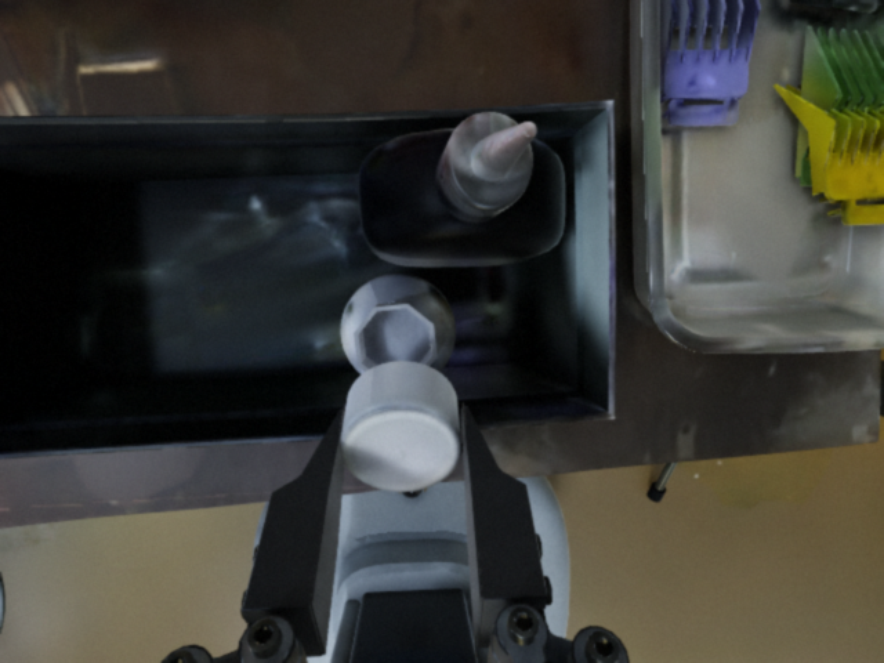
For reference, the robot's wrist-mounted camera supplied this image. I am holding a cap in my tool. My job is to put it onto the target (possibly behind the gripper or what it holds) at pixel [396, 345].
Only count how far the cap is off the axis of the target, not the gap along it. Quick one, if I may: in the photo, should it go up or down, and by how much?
Up, 14.6 mm

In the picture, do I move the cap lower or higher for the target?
Move it higher in the picture.

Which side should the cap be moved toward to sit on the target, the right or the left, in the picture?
left

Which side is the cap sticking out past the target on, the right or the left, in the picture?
right

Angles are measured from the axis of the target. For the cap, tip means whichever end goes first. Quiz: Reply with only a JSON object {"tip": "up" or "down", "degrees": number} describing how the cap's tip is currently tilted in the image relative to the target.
{"tip": "up", "degrees": 28}

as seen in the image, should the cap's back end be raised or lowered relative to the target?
it should be raised.
